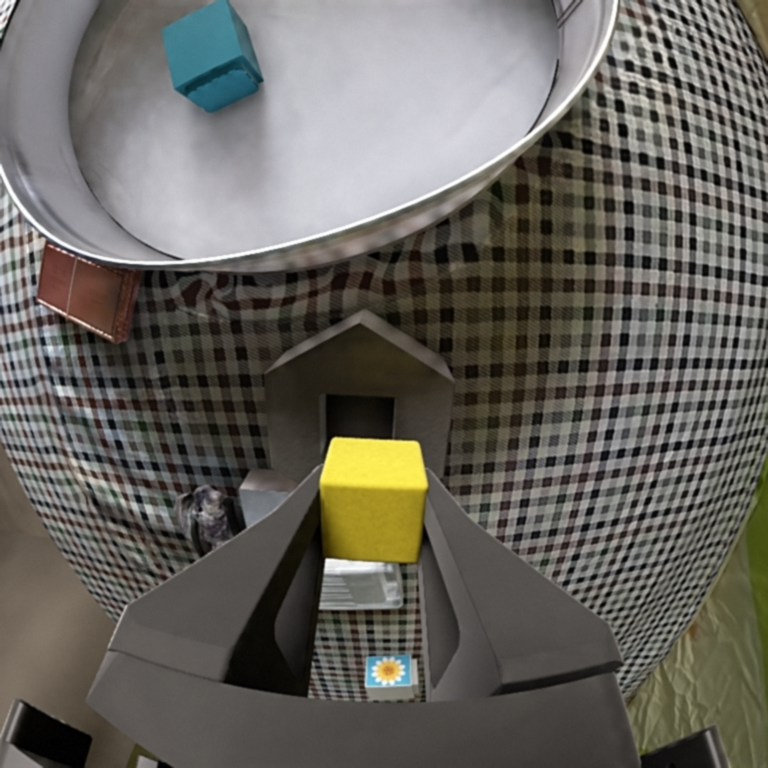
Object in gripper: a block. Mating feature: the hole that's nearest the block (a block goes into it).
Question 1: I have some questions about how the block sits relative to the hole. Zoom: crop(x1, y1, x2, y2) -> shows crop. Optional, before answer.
crop(250, 320, 490, 560)
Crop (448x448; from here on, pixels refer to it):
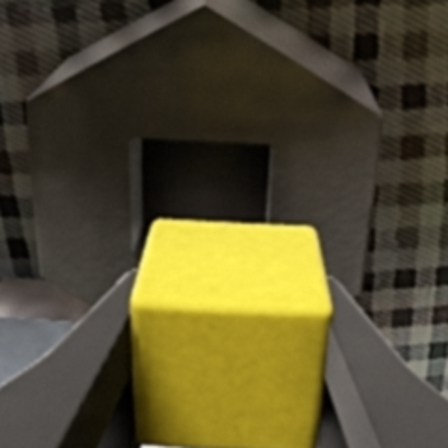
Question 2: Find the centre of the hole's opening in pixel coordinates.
[199, 205]
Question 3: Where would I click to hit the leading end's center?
[231, 291]
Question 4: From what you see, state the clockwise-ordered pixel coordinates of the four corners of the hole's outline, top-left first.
[129, 137], [273, 144], [265, 268], [132, 260]
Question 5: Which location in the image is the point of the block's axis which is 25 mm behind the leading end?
[226, 378]
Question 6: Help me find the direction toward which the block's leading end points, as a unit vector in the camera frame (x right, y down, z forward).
[0.01, -0.28, 0.96]
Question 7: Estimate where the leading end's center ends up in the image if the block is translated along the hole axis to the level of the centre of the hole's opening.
[237, 202]
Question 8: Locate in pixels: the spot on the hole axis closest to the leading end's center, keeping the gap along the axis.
[184, 294]
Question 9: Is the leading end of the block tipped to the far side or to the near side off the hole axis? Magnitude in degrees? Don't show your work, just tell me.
Far side, 3°
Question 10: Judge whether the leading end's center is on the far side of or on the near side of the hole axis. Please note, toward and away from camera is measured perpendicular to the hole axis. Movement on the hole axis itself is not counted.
Near side
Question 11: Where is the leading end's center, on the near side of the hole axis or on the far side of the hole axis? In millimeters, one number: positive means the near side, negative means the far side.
2
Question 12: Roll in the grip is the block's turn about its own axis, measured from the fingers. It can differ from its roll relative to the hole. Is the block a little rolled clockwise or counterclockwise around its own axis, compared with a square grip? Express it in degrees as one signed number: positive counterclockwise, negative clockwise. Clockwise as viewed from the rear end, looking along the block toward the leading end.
-1
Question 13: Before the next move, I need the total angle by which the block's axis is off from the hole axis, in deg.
3°
